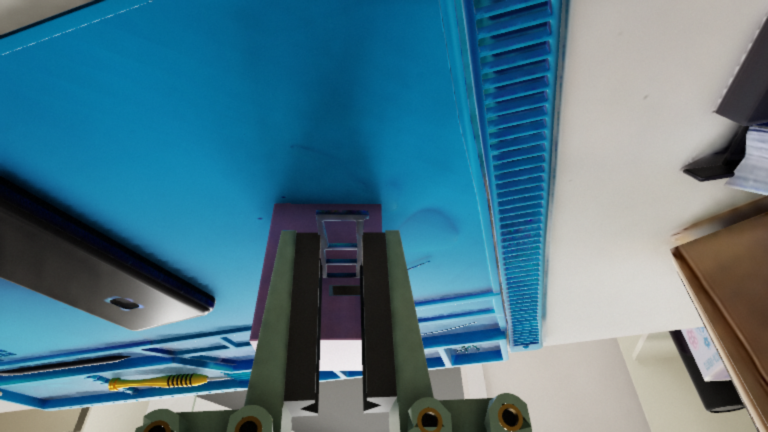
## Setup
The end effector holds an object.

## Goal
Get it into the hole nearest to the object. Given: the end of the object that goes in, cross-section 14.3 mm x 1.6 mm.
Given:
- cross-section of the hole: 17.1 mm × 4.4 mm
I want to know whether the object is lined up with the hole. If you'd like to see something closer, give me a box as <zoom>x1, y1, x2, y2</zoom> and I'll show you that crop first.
<zoom>230, 180, 420, 370</zoom>
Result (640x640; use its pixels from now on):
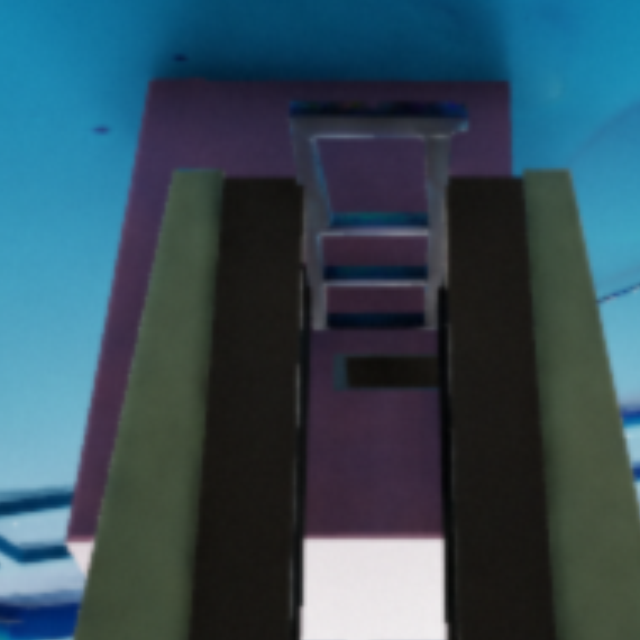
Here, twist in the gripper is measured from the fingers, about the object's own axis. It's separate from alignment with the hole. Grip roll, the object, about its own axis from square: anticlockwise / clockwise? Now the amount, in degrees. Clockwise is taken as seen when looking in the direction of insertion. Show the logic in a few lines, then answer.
Across its leading end, its midline runs from x=313, y=324 to x=440, y=323
Square in the fingers, that would run from x=313, y=325 to x=440, y=322
So it's rolled about 1° clockwise
Answer: 1° clockwise
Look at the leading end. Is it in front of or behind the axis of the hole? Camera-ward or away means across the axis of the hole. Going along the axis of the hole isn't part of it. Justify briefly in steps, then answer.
Leading end at x=377, y=323, hole at x=412, y=371
Gap along the axis ≈ 21.6 mm
Pushed straight in, it lands at x=384, y=411
Its miss has a component of 37.0 px toward the viewer
Scale that way ≈ 7.38 px/mm
Offset = 37.0 / 7.38 = 5.0 mm
Answer: In front
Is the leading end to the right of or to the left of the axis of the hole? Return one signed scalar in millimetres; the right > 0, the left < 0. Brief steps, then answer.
Leading end at x=377, y=323, hole at x=412, y=371
Gap along the axis ≈ 21.6 mm
Pushed straight in, it lands at x=384, y=411
Its miss has a component of 30.3 px to the left
Scale that way ≈ 8.15 px/mm
Offset = 30.3 / 8.15 = 3.7 mm
Answer: -3.7
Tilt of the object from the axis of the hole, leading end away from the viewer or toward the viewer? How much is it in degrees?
1° toward
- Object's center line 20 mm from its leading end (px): x=371, y=221
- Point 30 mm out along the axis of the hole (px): x=405, y=241
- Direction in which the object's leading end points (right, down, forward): [-0.05, 0.62, 0.78]
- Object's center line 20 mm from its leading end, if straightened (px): x=368, y=223
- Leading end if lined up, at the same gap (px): x=407, y=281
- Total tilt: 1°
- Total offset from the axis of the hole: 6.2 mm
